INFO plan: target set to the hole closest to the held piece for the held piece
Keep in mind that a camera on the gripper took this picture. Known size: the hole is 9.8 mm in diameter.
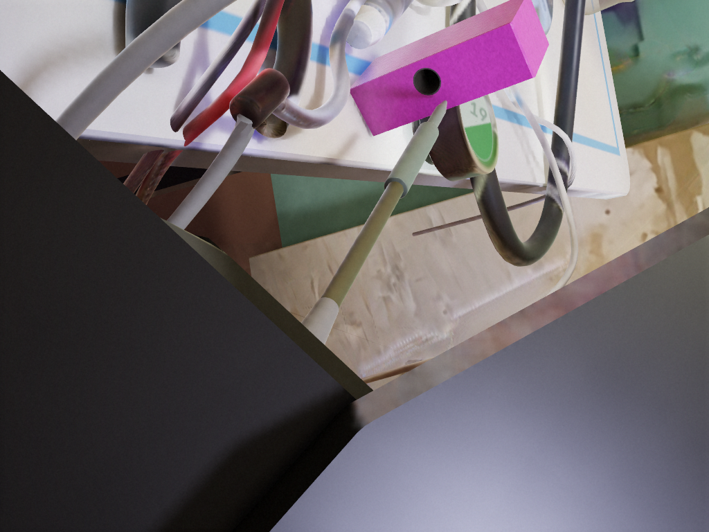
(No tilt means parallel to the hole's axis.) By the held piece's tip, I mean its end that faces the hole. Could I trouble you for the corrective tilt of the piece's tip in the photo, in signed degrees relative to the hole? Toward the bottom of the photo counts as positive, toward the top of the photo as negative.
-3°

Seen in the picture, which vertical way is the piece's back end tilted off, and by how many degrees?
Up, 3°

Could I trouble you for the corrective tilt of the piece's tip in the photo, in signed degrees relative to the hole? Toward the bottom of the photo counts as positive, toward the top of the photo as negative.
-3°

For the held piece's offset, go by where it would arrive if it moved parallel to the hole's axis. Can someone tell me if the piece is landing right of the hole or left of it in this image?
It's landing right of it.

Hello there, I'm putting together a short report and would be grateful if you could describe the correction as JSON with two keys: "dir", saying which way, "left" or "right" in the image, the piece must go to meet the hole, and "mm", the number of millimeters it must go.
{"dir": "left", "mm": 9.0}

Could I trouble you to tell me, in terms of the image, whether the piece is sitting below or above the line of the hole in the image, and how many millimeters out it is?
Below, 3.9 mm

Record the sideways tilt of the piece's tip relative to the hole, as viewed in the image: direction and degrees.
Left, 2°

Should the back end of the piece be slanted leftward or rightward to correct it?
It should be slanted leftward.
